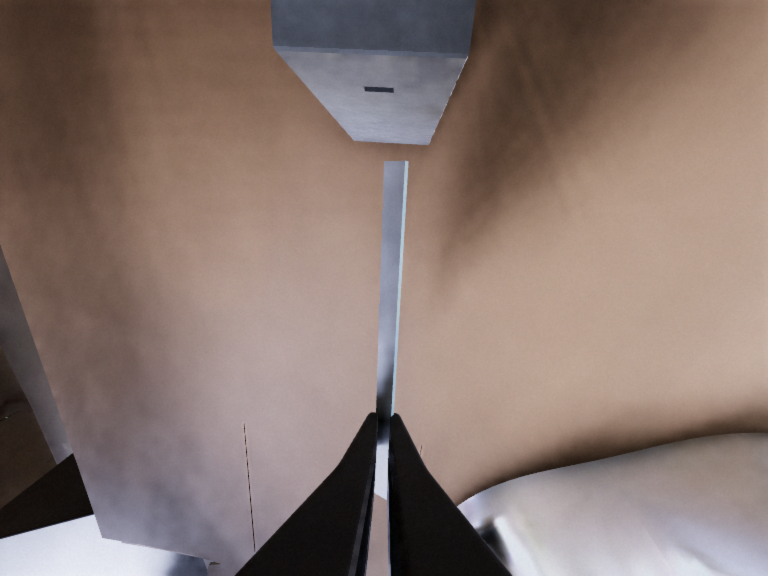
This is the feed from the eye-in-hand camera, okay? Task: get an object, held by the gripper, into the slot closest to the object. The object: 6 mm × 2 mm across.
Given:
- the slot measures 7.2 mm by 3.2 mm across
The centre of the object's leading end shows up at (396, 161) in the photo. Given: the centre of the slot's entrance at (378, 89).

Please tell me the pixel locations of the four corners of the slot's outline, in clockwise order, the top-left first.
(363, 86), (393, 87), (393, 92), (364, 91)

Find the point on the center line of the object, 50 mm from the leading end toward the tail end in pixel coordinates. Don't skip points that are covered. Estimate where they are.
(388, 335)

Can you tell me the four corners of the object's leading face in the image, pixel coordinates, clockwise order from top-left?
(384, 161), (405, 160), (408, 161), (387, 162)

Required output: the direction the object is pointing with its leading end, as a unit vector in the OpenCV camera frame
[0.04, -0.95, -0.32]

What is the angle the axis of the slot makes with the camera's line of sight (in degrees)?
73°

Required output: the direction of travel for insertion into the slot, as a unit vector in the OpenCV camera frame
[0.06, -0.95, -0.31]

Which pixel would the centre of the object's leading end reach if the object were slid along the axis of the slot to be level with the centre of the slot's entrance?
(401, 90)

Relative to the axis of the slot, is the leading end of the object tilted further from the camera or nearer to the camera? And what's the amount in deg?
nearer, 1°

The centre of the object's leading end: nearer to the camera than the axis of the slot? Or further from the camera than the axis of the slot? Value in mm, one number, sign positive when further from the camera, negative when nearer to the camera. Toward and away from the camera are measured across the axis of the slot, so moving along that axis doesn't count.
-0.6

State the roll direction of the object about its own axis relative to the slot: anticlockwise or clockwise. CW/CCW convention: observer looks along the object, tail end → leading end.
anticlockwise

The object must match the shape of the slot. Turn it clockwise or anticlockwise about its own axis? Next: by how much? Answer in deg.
clockwise, 25°

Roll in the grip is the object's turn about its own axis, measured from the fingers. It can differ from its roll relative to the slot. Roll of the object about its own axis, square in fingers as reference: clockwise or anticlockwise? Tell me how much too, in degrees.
anticlockwise, 27°

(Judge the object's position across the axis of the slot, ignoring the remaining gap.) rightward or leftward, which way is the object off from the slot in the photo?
rightward

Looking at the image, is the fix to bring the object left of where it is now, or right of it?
The fix is to bring it left.
